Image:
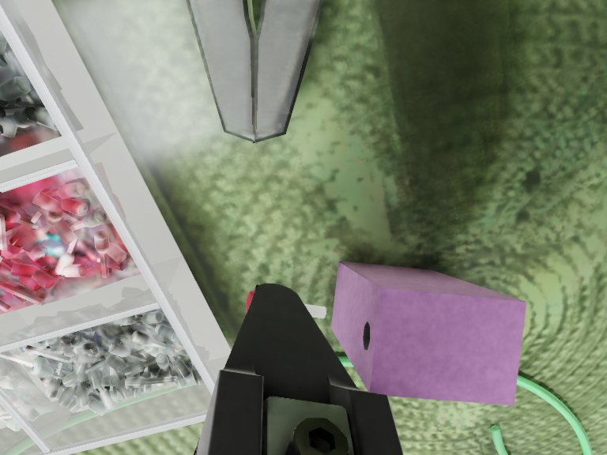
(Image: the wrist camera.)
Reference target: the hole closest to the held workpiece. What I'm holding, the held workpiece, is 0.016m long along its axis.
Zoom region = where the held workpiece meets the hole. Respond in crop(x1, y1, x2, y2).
crop(200, 220, 380, 400)
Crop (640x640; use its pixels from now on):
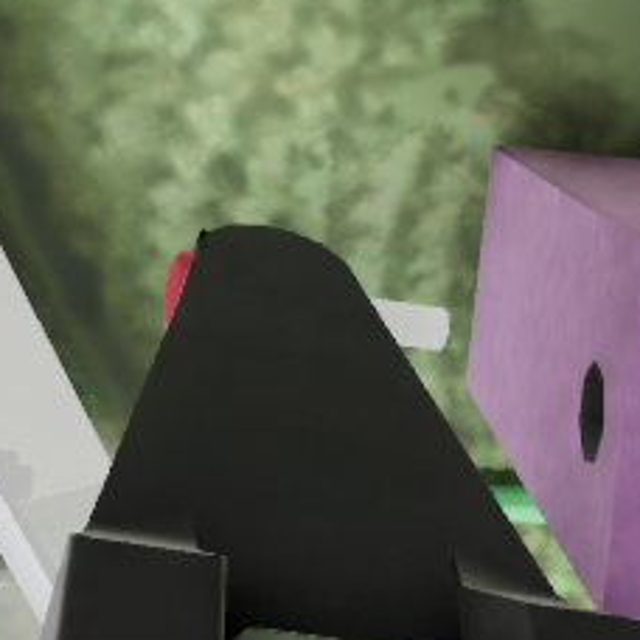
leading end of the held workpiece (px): (443, 331)
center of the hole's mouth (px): (591, 412)
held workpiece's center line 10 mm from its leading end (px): (270, 306)
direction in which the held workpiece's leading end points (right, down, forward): [0.94, 0.19, 0.28]
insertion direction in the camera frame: [0.99, 0.11, 0.09]
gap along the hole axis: 8.1 mm
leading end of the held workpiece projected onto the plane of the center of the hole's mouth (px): (586, 345)

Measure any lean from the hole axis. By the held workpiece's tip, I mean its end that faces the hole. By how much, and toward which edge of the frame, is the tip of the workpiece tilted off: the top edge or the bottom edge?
2.5° toward the bottom edge

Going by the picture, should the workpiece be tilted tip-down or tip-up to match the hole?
tip-up

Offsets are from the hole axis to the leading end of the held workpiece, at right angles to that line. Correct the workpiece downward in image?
Yes

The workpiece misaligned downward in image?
No

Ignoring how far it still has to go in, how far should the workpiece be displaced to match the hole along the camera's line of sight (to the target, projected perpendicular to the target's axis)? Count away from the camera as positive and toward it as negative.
-2.1 mm

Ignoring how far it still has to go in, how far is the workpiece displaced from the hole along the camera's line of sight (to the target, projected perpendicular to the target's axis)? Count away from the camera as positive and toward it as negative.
+2.1 mm

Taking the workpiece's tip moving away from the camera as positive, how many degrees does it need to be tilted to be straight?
-11.6°

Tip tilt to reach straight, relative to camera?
11.6° toward the camera.
